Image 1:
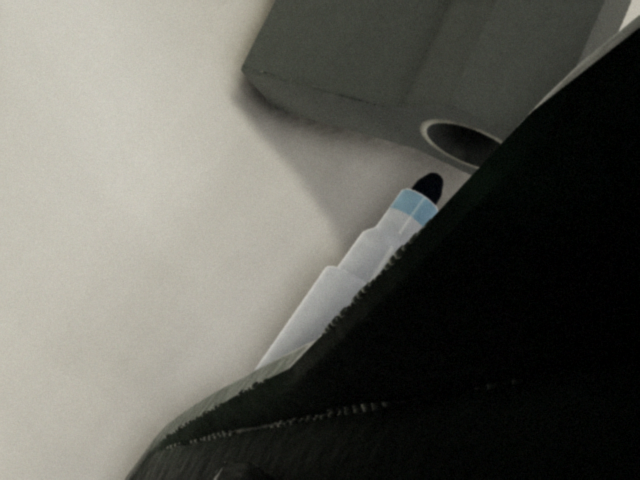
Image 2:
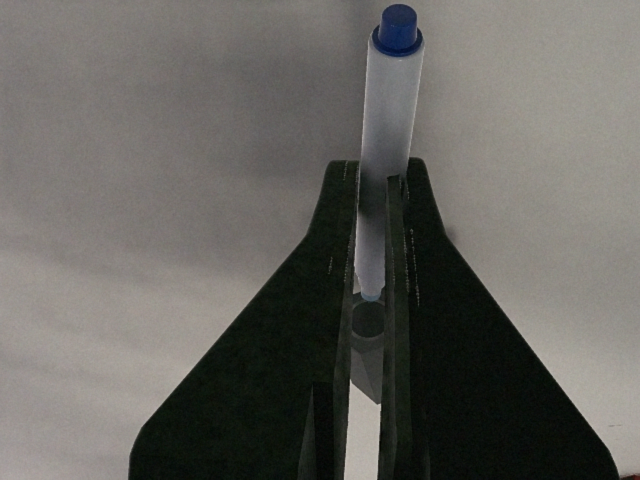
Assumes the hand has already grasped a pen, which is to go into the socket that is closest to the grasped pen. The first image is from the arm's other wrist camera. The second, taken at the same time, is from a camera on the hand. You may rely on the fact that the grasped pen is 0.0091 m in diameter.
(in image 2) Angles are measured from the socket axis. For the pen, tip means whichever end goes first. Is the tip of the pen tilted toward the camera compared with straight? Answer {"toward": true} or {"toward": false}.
{"toward": false}
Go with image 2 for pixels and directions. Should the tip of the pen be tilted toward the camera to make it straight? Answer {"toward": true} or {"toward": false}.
{"toward": true}
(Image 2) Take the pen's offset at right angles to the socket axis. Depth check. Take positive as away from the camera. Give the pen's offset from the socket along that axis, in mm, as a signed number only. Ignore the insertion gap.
+3
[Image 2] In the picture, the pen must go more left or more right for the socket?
More left
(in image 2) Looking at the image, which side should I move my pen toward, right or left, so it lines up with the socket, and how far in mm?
Left, 1 mm
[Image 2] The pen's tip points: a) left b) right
a
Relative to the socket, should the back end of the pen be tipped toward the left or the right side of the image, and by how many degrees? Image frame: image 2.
Toward the left side, 10 degrees
